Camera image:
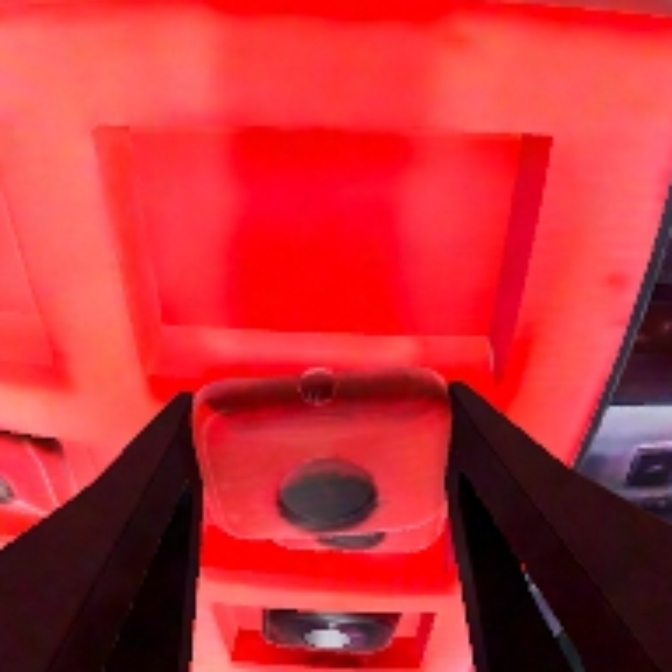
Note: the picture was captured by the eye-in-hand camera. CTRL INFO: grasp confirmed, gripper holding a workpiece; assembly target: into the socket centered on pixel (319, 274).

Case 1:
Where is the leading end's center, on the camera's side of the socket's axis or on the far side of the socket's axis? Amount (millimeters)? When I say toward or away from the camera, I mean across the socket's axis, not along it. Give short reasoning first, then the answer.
Leading end at (323, 444), socket at (319, 274)
Gap along the axis ≈ 5.9 mm
Pushed straight in, it lands at (325, 418)
Its miss has a component of 141.9 px away from the camera
Scale that way ≈ 4.42 px/mm
Offset = 141.9 / 4.42 = 32.1 mm
Answer: far side, 32.1 mm
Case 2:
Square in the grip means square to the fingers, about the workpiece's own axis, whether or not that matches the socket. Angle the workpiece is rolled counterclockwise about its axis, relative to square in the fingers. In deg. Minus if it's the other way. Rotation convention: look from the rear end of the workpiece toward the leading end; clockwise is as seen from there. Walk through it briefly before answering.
Across its leading end, its midline runs from (203, 450) to (443, 433)
Square in the fingers, that would run from (203, 446) to (443, 437)
So it's rolled about 3° counterclockwise
Answer: 3
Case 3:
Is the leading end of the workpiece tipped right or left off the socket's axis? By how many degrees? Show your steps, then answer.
Leading end at (323, 444)
10 mm back along its center line: (325, 488)
If it were straight, that would be at (319, 491)
The difference has a component of 5.6 px right
At about 6.27 px/mm, that's 5.6 / 6.27 = 0.9 mm
Its rear end leans asin(0.9 / 10) = 5° that way, so its leading end points left
Answer: left, 5°
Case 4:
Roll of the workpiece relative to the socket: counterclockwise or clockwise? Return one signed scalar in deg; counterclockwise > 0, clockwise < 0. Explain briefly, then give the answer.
Across its leading end, its midline runs from (203, 450) to (443, 433)
Matched to the socket, that would run from (202, 445) to (442, 438)
So it's rolled about 4° counterclockwise
Answer: 4
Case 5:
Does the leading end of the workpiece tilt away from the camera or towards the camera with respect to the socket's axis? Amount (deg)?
away, 6°
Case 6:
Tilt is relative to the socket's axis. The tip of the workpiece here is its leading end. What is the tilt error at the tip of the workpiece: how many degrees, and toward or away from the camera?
6° away from the camera
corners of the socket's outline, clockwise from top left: (89, 123), (554, 132), (501, 389), (141, 375)
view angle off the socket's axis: 38°
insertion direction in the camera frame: [0.08, -0.54, 0.84]
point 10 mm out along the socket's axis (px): (314, 319)
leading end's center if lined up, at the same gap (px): (316, 300)
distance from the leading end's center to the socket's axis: 32.2 mm
